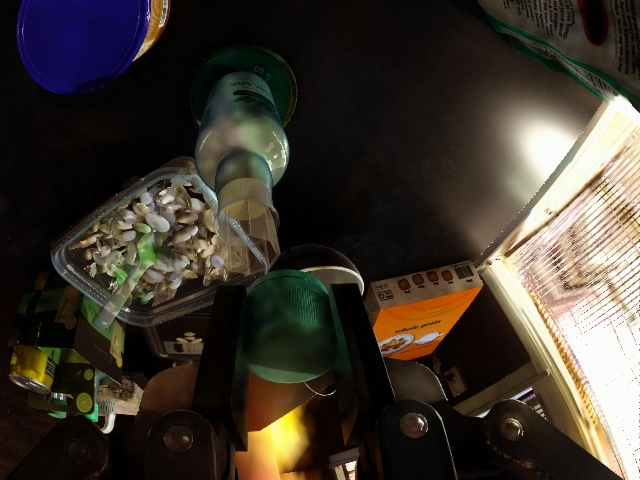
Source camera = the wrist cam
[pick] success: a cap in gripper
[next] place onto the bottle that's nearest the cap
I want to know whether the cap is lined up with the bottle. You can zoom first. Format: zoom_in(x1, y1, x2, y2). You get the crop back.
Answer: zoom_in(200, 200, 400, 400)
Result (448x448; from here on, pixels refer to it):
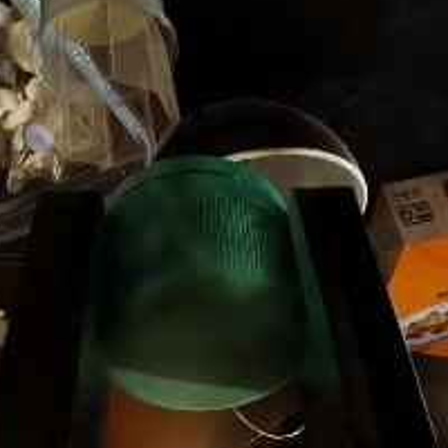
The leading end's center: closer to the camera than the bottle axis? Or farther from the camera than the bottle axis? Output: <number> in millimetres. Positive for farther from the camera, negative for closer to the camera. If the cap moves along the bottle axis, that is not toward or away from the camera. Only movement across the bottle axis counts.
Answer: 2.1
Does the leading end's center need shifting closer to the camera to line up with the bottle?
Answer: Yes
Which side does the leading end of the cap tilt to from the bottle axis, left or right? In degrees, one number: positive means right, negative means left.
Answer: 7.3
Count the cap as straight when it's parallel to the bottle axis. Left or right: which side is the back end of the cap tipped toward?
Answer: Left
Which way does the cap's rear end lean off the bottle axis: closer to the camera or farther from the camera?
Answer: Closer
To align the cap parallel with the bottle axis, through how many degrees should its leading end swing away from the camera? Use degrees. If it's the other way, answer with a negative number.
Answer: -15.6
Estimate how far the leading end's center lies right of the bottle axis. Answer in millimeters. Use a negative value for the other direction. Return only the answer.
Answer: 9.4
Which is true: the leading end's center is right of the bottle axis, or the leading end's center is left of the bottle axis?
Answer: Right
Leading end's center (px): [195, 229]
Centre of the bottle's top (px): [111, 124]
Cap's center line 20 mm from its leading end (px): [200, 348]
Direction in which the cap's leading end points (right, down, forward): [-0.11, -0.51, 0.86]
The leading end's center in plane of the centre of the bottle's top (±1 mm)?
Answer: No
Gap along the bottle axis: 19.0 mm
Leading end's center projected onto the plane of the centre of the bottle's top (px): [174, 124]
